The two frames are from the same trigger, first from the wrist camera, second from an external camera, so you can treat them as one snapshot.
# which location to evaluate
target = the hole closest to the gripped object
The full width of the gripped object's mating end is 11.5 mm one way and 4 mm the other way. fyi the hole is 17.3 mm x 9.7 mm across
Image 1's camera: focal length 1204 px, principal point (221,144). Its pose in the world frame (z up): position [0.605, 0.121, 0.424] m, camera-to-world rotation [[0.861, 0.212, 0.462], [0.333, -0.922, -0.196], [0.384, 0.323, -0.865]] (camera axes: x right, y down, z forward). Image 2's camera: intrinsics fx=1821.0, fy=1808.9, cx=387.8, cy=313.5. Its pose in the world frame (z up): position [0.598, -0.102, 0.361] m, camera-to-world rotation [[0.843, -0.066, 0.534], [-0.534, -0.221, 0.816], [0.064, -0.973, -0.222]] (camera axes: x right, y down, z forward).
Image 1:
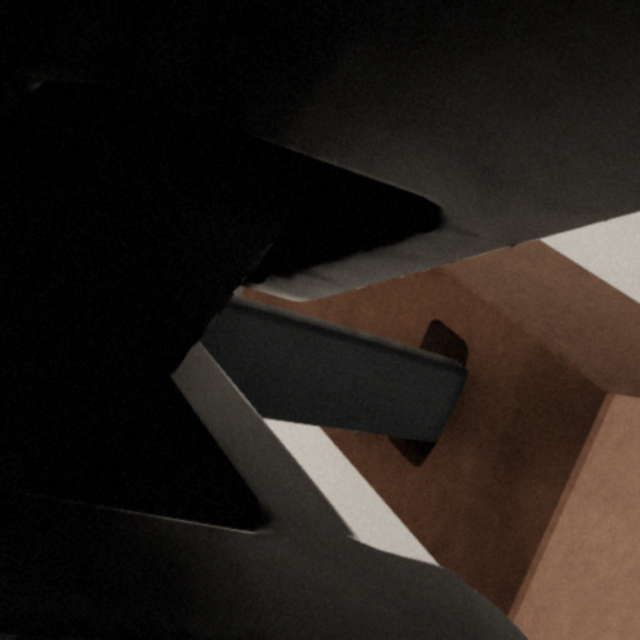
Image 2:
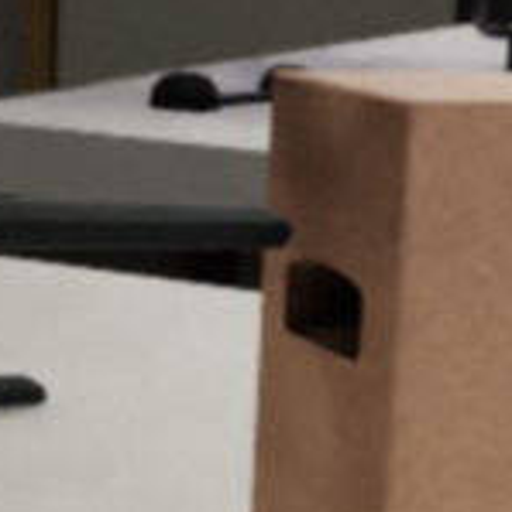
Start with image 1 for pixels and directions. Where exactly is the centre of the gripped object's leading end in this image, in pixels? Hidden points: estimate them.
(451,402)
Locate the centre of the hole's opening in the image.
(428,394)
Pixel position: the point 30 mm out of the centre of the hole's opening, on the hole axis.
(219,363)
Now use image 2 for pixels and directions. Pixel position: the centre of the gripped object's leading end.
(278,225)
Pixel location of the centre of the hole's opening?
(322,305)
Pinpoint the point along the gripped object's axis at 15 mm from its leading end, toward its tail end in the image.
(154,222)
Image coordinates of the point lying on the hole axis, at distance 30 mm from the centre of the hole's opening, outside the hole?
(76,323)
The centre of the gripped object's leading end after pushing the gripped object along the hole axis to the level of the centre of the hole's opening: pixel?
(311,223)
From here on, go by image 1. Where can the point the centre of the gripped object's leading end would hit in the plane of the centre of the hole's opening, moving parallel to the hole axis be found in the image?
(480,407)
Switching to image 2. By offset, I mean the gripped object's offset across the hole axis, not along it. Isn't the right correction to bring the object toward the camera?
Yes
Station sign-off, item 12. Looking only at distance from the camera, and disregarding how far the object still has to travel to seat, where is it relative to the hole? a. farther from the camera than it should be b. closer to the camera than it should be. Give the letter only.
a
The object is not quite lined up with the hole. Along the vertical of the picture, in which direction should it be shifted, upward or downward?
Downward
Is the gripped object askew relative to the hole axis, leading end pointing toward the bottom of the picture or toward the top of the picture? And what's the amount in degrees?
down, 4 degrees
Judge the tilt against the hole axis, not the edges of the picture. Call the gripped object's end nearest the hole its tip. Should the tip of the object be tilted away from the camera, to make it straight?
Yes
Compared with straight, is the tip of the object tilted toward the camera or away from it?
The tip is tilted 3° toward the camera.
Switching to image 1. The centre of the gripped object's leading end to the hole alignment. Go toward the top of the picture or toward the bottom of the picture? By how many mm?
up, 1 mm
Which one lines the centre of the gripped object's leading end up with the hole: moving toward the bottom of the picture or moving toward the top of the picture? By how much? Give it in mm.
up, 1 mm
